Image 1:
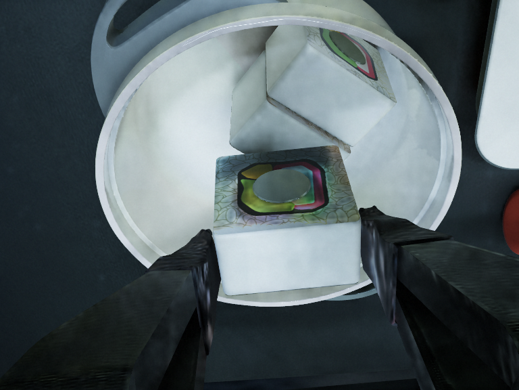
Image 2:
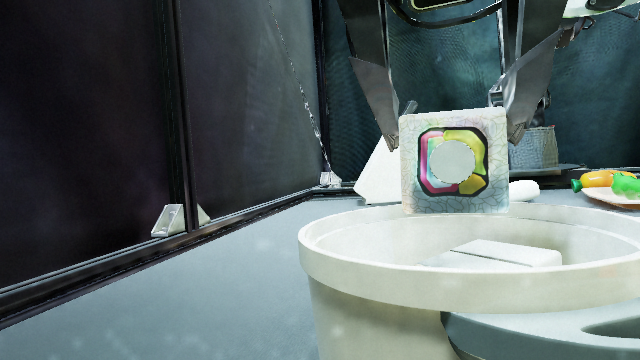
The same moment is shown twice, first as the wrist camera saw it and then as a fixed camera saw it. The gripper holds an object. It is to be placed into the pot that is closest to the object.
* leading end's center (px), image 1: (279, 179)
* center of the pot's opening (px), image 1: (279, 191)
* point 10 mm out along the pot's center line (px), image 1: (281, 211)
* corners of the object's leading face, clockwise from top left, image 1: (215, 156), (338, 144), (339, 201), (224, 212)
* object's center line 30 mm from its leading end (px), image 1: (287, 241)
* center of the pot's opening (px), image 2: (453, 222)
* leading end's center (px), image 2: (452, 211)
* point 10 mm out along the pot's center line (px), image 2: (451, 195)
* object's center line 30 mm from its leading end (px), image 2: (449, 135)
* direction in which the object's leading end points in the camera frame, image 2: [0.04, 1.00, -0.01]
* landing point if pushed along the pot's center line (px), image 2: (452, 218)
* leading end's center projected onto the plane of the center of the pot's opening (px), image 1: (278, 174)
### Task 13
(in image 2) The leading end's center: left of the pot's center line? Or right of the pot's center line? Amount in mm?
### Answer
left, 0.1 mm
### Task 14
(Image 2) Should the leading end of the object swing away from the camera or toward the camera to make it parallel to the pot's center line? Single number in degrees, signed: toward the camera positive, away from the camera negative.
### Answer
-4.6
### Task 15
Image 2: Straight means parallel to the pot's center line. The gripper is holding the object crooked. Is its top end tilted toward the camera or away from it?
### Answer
away
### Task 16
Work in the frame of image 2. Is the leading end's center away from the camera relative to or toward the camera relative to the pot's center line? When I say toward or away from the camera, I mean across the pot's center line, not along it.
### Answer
away
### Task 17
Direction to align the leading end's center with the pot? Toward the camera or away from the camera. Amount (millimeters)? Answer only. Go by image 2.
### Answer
toward, 7.0 mm
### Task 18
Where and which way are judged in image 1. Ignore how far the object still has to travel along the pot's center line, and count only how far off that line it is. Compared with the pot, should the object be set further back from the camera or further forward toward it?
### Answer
Further back
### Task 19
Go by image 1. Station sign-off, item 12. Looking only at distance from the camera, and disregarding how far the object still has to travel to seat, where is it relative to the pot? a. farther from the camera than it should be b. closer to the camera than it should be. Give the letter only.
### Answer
b
